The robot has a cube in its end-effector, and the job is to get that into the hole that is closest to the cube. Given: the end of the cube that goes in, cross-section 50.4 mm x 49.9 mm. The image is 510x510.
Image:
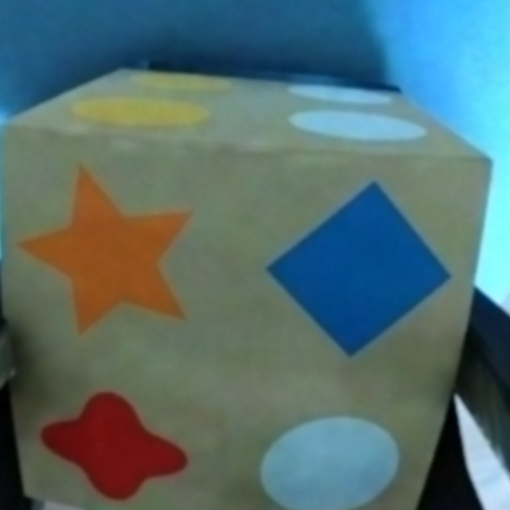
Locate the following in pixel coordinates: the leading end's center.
(246, 215)
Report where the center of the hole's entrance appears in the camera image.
(248, 198)
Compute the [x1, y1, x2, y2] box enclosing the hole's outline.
[114, 54, 406, 313]
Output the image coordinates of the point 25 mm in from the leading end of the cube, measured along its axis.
(240, 275)
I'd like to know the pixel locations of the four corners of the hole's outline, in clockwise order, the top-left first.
(119, 54), (406, 85), (355, 313), (114, 287)
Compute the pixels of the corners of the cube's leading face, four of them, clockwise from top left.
(118, 66), (399, 91), (361, 343), (109, 319)
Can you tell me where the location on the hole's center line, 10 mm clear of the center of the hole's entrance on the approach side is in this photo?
(246, 227)
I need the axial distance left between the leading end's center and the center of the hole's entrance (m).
0.0071
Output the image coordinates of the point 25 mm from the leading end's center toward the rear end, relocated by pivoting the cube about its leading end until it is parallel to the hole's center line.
(239, 305)
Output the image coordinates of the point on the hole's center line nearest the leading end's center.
(246, 218)
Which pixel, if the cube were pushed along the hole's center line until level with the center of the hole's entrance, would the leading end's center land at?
(247, 196)
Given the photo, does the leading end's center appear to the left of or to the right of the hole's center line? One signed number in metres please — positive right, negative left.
-0.0001
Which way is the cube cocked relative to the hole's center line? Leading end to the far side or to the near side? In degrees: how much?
11.8 degrees to the far side
